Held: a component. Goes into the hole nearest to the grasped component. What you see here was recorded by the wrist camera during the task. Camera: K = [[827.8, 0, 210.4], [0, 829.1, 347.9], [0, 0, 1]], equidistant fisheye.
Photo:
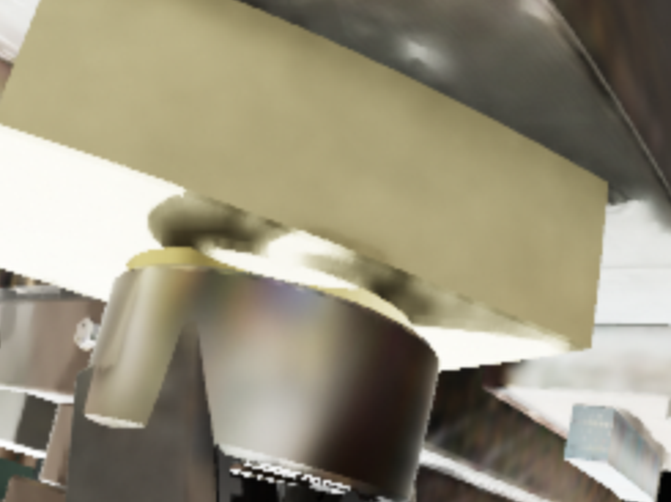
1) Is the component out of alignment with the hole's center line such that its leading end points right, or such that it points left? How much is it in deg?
0.8° right
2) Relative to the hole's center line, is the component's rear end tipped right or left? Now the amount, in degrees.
0.8° left
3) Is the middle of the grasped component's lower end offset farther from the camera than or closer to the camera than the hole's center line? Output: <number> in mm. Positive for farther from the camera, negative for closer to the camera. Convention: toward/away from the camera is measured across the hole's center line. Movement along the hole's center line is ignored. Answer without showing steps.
-28
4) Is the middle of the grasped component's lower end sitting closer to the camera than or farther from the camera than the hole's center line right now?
Closer
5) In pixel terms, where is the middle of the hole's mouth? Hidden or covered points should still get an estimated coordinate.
[267, 303]
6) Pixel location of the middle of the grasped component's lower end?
[276, 323]
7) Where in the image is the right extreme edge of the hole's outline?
[408, 337]
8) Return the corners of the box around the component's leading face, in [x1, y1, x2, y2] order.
[115, 260, 441, 372]
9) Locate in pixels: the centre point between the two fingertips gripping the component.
[252, 396]
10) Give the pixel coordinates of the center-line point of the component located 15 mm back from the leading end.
[251, 421]
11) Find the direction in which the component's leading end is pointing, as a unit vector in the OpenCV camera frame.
[0.25, -0.95, 0.18]
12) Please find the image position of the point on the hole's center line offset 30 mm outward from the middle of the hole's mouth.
[229, 462]
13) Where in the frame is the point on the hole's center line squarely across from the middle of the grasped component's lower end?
[255, 355]
